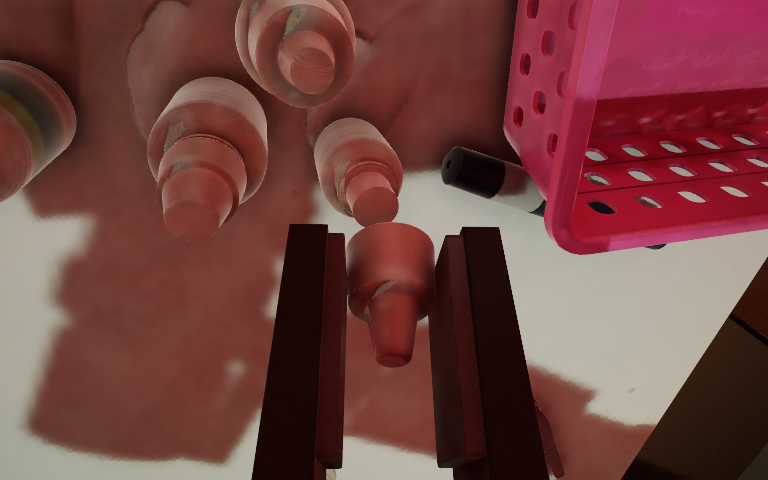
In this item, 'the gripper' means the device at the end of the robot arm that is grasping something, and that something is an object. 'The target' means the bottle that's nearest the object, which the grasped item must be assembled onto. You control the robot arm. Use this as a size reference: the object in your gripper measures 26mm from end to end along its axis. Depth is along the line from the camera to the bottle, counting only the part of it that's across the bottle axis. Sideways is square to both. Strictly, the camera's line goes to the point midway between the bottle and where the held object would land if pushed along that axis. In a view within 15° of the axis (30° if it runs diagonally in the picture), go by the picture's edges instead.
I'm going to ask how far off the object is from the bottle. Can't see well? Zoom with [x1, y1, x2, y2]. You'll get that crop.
[210, 90, 570, 450]
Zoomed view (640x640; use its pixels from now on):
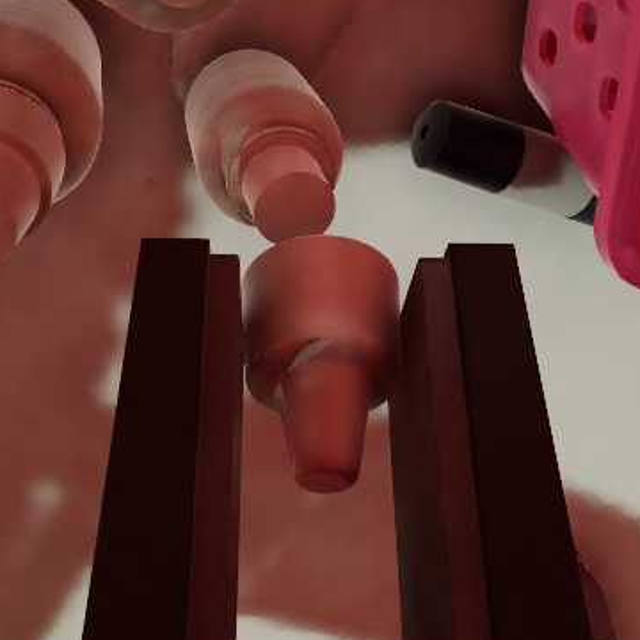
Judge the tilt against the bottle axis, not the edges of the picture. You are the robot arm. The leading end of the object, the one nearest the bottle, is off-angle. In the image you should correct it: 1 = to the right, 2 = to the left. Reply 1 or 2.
2
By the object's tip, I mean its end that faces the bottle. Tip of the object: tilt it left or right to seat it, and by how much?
Left by 17°
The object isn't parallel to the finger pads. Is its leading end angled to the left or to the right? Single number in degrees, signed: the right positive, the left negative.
0
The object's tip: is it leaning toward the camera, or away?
toward
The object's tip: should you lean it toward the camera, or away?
away
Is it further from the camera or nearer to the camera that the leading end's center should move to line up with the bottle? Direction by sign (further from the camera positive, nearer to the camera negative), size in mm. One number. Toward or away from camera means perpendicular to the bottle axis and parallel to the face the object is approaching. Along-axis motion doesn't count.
4.9
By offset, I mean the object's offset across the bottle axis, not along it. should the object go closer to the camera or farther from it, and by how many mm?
farther from the camera, 4.9 mm
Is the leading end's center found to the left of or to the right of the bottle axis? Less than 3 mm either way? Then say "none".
none
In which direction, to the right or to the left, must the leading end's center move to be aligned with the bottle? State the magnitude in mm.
1.2 mm right
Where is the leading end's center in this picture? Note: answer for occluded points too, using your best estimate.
(320, 285)
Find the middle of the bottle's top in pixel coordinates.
(295, 210)
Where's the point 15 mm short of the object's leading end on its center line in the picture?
(323, 391)
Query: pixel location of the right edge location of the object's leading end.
(396, 269)
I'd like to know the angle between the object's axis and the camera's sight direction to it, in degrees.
51
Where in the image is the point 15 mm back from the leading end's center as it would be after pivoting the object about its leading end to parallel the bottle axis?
(352, 357)
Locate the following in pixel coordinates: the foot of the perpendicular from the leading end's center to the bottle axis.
(342, 310)
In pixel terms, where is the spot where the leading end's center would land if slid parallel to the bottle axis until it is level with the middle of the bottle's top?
(276, 188)
